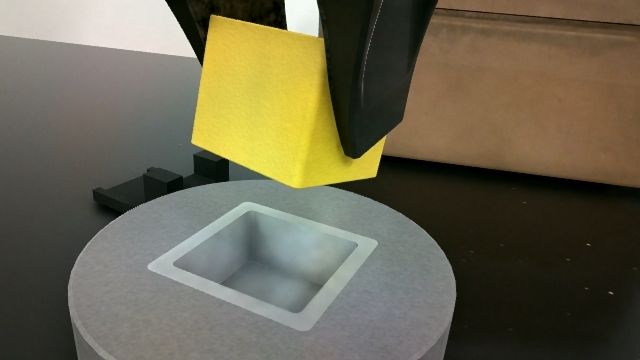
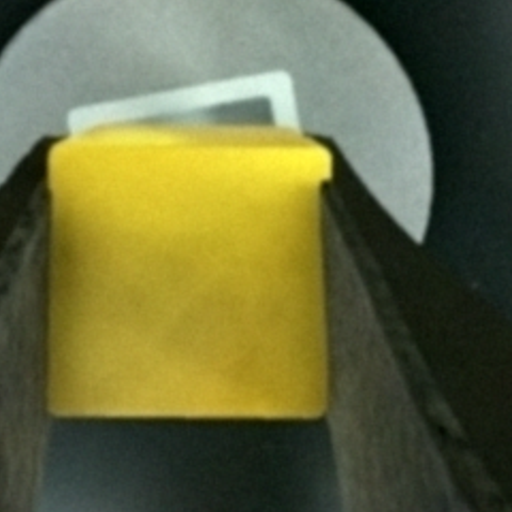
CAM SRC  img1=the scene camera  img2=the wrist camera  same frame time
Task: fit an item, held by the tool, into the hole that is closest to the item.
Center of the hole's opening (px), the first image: [270, 253]
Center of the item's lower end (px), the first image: [286, 160]
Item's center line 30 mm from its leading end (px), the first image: [310, 41]
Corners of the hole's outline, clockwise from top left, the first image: [169, 264], [250, 209], [360, 243], [298, 315]
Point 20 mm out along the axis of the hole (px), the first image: [272, 186]
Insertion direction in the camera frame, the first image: [-0.06, 0.91, 0.41]
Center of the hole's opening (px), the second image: [197, 191]
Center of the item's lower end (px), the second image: [193, 225]
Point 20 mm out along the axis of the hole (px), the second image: [193, 234]
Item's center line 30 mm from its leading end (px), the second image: [188, 278]
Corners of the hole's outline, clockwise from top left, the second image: [91, 126], [270, 93], [299, 254], [129, 283]
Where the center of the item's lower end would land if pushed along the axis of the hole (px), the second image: [199, 171]
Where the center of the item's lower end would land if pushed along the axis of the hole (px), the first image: [282, 247]
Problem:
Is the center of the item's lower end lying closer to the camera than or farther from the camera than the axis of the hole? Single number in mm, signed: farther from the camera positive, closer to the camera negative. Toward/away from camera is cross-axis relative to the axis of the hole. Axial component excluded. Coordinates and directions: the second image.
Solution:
-4.6
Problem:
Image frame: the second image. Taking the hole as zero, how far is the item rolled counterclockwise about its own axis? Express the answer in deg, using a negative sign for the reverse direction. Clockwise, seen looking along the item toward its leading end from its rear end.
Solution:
-12
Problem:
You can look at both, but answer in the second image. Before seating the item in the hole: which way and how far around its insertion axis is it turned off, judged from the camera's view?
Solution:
clockwise 12°
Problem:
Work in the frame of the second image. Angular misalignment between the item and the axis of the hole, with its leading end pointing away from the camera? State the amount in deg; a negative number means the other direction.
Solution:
12
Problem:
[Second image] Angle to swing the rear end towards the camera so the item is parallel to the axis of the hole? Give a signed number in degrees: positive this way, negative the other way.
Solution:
-12
